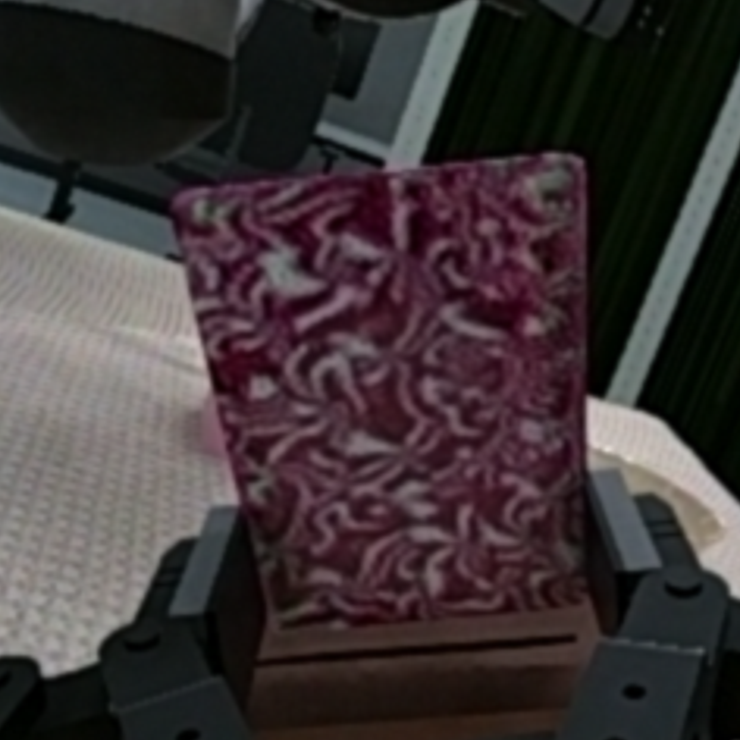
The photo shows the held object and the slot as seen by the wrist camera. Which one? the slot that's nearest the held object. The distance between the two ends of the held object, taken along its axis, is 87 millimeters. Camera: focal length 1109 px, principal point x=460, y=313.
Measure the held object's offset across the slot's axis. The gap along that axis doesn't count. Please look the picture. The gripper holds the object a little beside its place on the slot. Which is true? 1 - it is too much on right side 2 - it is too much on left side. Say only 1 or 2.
1
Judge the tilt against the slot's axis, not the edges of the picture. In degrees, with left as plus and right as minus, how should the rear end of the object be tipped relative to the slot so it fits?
-2°
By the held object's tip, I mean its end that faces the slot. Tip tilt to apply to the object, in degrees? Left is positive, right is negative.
+2°
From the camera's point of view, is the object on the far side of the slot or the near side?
The far side
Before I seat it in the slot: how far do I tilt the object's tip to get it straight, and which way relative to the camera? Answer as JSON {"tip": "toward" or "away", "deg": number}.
{"tip": "away", "deg": 8}
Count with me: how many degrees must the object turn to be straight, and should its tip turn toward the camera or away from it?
8 degrees, away from the camera.
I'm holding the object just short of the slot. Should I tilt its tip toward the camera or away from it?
Away from the camera.
